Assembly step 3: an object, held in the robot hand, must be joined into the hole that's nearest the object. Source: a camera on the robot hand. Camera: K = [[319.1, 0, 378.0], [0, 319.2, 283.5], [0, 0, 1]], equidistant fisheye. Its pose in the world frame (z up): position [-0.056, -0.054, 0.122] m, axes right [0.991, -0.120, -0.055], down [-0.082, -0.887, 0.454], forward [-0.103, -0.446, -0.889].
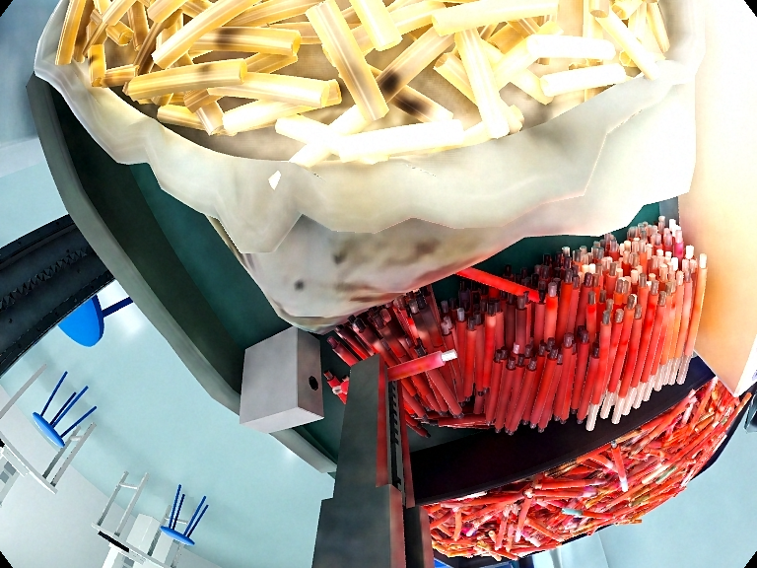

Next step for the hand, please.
Tilt the object's back end 3 deg up in the image and 5 deg away from the camera, pivoting on its leading end. Shift the object 6.0 mm up in the image and 4.9 mm away from the camera. Then push it straight in.

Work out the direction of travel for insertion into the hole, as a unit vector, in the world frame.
[-0.92, -0.39, 0.00]

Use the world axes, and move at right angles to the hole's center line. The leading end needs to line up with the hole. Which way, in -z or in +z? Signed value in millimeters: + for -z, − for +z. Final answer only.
7.5
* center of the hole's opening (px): (313, 383)
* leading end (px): (334, 390)
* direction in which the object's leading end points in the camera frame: [-0.85, 0.38, 0.37]
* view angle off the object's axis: 54 deg
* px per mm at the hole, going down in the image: 2.3
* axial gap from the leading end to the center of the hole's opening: 11.3 mm
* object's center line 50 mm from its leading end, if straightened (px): (450, 345)
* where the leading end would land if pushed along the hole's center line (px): (312, 398)
